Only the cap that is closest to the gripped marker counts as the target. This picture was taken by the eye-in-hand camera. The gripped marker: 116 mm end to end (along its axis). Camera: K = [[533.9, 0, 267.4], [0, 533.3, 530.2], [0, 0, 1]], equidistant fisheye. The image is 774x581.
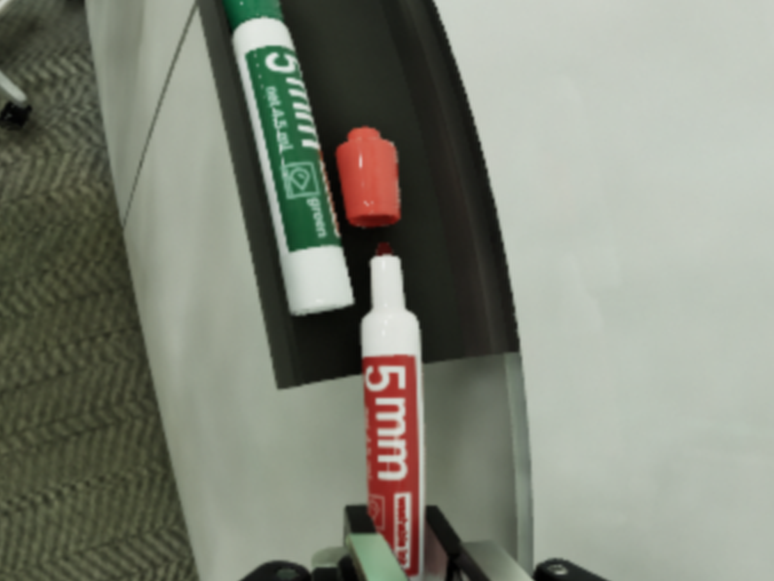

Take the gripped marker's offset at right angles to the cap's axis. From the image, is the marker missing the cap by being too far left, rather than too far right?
No

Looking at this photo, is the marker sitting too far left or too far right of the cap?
It's sitting too far right.
